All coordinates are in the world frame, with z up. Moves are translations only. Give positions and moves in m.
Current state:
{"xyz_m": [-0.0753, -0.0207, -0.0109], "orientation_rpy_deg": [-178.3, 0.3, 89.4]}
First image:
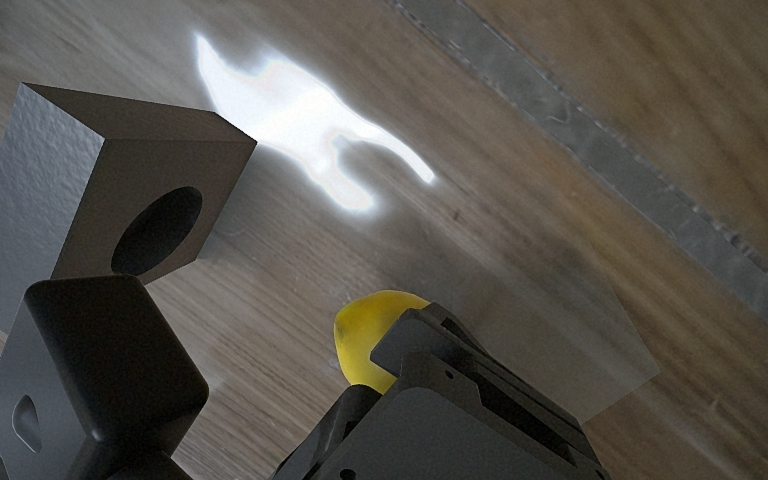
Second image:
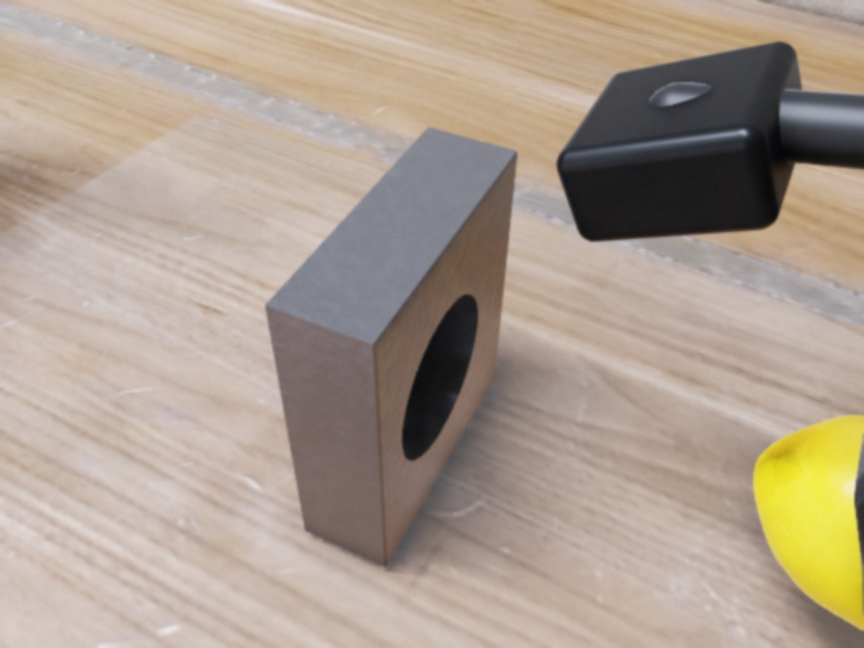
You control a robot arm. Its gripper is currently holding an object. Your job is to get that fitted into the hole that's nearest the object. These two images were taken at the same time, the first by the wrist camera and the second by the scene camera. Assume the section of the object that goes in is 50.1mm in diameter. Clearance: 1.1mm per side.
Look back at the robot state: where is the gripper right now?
[-0.0753, -0.0207, -0.0109]
